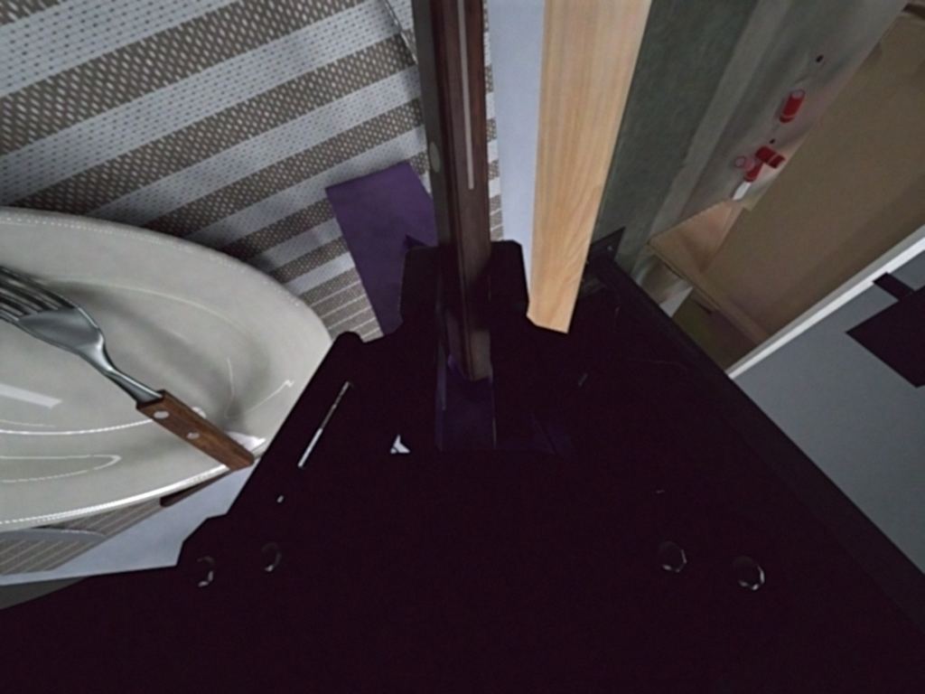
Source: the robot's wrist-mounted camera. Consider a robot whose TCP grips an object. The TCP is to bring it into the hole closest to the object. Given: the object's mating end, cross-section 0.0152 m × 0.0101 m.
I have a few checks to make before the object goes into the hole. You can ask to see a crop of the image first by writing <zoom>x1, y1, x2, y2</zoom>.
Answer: <zoom>350, 170, 620, 440</zoom>
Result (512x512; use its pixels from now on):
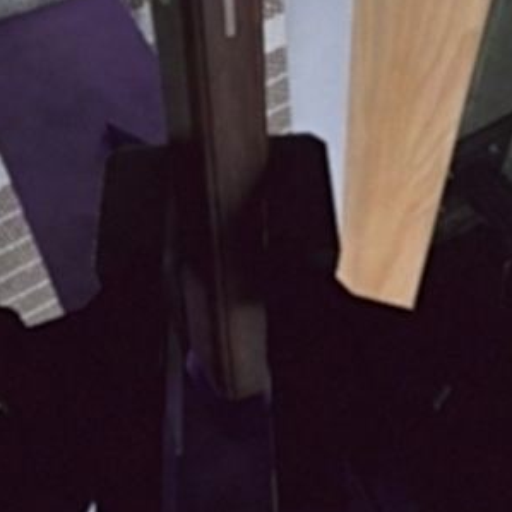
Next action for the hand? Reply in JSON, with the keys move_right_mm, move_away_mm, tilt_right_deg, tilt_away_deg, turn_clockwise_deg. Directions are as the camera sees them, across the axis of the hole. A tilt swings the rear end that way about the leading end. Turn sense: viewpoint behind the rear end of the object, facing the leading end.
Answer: {"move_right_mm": 1.6, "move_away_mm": 0.3, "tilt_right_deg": 1, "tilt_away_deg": -22, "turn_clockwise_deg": 0}
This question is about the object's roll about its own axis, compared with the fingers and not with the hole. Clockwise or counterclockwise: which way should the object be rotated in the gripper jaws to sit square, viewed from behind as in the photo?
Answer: Clockwise
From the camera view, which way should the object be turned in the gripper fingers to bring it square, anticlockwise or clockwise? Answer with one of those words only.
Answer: clockwise
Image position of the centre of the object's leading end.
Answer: x=232, y=376
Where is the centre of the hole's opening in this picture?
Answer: x=242, y=380
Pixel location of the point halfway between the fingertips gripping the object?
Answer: x=218, y=161
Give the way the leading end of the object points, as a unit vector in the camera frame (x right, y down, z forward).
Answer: [0.07, 0.78, 0.62]
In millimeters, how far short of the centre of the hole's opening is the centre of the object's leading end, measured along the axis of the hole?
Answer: 2.5 mm
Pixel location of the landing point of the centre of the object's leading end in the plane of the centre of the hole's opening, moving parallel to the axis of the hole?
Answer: x=232, y=382
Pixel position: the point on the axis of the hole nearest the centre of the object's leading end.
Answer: x=242, y=374
